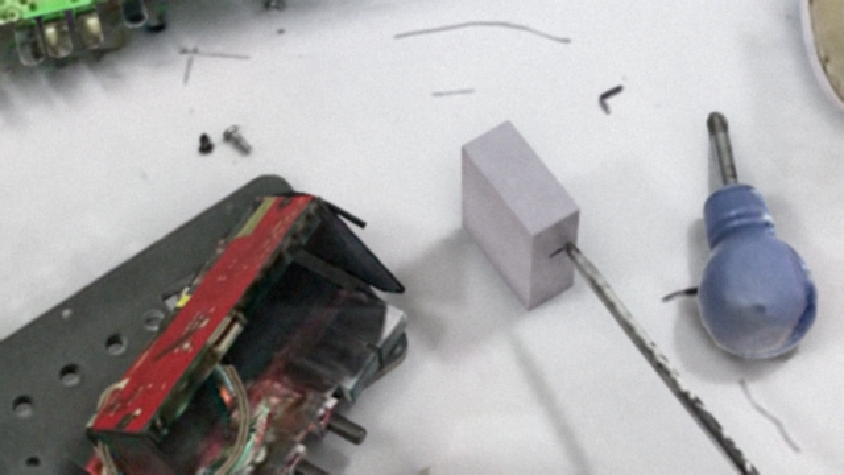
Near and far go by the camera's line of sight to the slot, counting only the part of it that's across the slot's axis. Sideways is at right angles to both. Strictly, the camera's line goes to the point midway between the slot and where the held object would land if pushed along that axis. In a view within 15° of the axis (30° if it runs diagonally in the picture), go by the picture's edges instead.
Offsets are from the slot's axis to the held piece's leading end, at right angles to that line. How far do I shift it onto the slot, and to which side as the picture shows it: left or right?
4 mm to the left

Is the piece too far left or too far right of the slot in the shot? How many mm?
Right, 4 mm

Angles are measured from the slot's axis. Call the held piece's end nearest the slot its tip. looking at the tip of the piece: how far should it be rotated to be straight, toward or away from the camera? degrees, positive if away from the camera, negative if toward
-9°

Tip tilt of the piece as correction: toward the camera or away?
As correction, the tip should be tilted 9° toward the camera.

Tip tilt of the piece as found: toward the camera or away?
As found, the tip is tilted 9° away from the camera.
